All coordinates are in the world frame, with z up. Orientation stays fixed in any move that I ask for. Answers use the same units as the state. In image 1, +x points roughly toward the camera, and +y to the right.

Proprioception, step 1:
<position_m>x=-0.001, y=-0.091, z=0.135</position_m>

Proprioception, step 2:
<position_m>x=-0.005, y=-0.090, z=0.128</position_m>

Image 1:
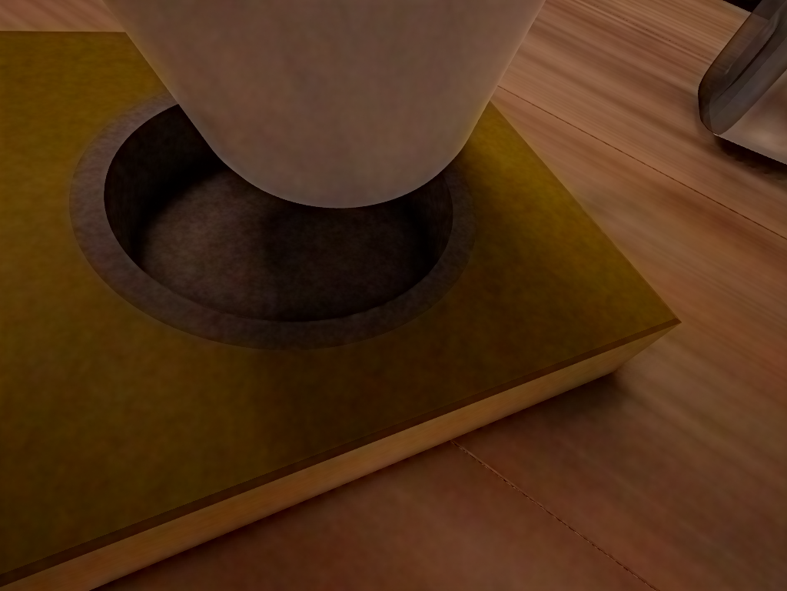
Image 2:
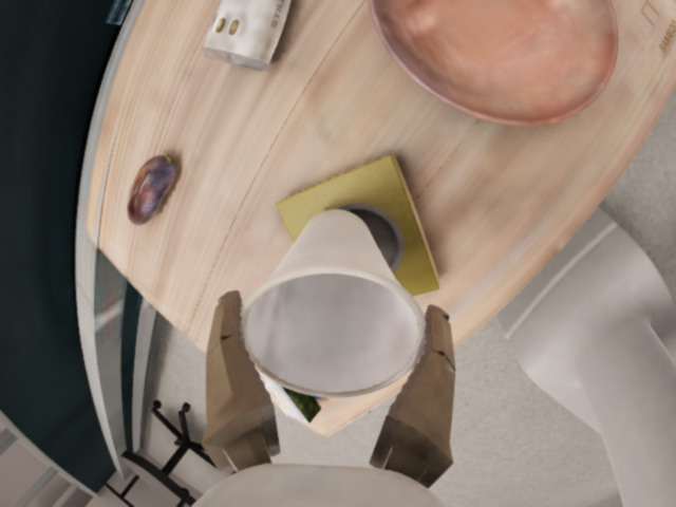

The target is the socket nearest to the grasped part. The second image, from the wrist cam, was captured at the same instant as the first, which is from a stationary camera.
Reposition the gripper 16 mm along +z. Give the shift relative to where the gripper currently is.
x=0.000, y=0.000, z=0.016
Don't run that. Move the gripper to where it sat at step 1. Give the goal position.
x=-0.001, y=-0.091, z=0.135
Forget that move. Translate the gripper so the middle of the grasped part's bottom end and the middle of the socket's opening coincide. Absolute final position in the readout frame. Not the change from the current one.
x=0.015, y=-0.098, z=0.118
